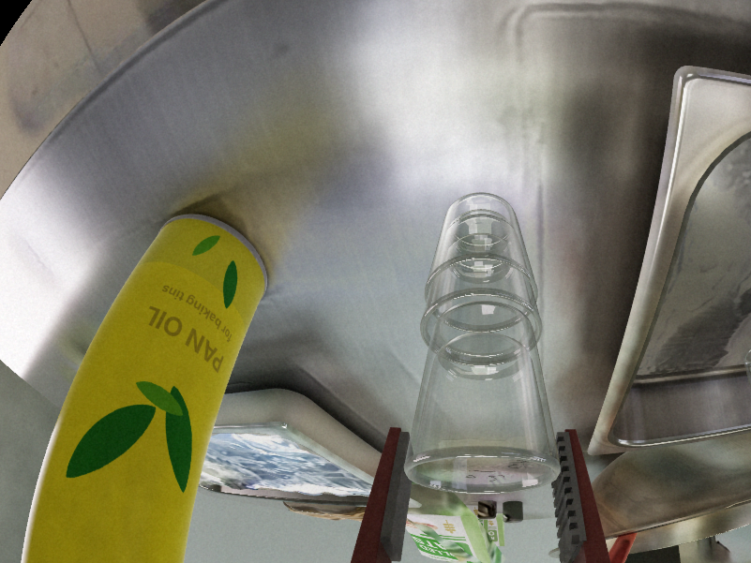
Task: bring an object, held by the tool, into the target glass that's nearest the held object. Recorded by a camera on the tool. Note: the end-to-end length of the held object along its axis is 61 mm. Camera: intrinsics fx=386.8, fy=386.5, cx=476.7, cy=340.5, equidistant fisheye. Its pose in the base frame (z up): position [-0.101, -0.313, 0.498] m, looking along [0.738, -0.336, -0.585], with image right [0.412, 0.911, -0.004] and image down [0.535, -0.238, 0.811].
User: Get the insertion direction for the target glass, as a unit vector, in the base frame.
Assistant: [0.00, 0.00, -1.00]

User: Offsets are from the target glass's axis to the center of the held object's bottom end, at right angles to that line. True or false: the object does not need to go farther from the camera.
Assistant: False

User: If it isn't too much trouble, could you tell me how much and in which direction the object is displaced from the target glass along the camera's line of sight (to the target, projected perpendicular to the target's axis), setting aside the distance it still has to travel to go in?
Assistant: 6.9 mm toward the camera

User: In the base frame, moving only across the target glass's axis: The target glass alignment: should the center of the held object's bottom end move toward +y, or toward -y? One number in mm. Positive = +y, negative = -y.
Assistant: -3.5

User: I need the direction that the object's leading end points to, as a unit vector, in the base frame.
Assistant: [-0.02, 0.01, -1.00]

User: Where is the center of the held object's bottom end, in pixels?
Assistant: (483, 330)

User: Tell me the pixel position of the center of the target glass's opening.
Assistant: (481, 334)

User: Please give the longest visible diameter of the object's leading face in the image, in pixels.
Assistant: 98 px

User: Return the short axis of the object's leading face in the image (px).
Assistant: 59 px

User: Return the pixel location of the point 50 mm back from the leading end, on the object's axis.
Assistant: (482, 449)

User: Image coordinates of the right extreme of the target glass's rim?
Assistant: (537, 334)

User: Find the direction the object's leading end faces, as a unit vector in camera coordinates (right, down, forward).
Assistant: [0.01, -0.82, 0.57]

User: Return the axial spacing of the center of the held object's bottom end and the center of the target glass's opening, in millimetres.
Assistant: 3.1 mm

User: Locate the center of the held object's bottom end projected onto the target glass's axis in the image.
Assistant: (481, 340)

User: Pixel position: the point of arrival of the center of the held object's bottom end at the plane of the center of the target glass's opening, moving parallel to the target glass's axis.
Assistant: (483, 324)

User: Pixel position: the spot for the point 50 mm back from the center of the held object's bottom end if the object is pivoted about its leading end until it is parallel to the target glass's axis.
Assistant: (483, 448)

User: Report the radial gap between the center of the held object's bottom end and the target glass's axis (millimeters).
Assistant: 7.0 mm

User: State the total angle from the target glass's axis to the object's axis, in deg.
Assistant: 1°
